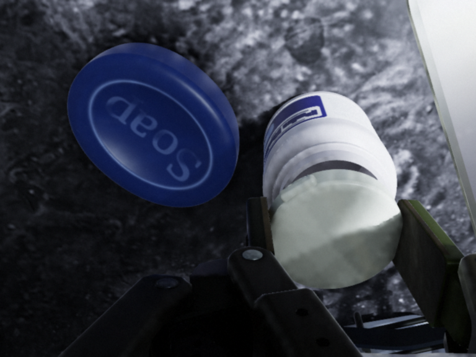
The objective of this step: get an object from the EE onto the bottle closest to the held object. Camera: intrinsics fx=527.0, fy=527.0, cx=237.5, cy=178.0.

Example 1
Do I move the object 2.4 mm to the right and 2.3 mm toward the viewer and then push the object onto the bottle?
No. Tilt the object's back end 9° toward the viewer, pivoting on its leading end. Then make that move, and guide it straight on.
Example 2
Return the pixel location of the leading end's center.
(331, 225)
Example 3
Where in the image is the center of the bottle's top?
(334, 207)
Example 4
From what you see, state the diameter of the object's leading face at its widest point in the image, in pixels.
134 px
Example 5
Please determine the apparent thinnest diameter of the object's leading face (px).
104 px
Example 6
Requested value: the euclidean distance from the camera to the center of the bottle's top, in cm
18.1 cm
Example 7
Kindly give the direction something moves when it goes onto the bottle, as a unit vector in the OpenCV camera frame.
[0.05, -0.40, 0.91]
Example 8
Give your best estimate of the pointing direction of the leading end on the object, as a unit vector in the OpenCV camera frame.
[-0.01, -0.54, 0.84]
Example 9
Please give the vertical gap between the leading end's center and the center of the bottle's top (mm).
7.3 mm
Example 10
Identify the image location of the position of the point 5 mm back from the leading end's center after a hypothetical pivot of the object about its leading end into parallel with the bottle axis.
(333, 232)
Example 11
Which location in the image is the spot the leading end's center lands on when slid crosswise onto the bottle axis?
(336, 217)
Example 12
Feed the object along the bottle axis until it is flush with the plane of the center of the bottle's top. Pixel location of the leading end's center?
(328, 214)
